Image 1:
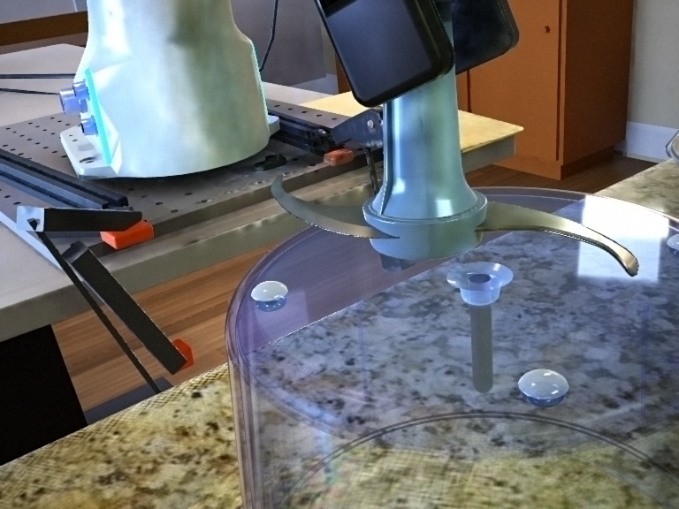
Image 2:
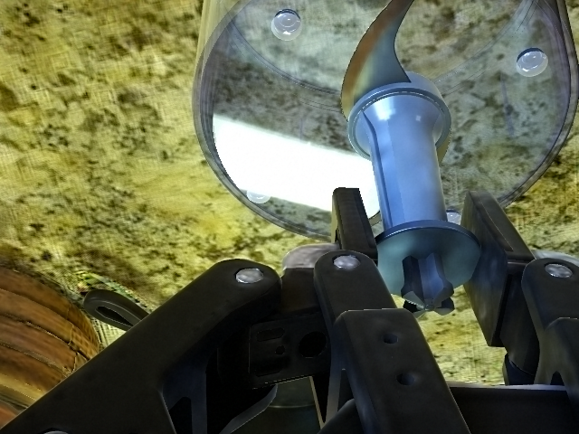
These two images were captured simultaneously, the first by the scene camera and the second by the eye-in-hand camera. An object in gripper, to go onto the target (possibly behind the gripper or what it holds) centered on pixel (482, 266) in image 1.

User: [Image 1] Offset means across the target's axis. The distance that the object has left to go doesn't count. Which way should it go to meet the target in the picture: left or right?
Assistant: Right

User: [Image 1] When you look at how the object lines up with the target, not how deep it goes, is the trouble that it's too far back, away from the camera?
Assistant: Yes

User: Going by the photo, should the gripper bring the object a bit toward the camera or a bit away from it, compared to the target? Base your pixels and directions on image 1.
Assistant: A bit toward the camera, 9.3 mm.

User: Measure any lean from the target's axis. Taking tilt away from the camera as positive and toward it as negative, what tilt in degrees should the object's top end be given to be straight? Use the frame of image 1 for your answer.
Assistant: -3°
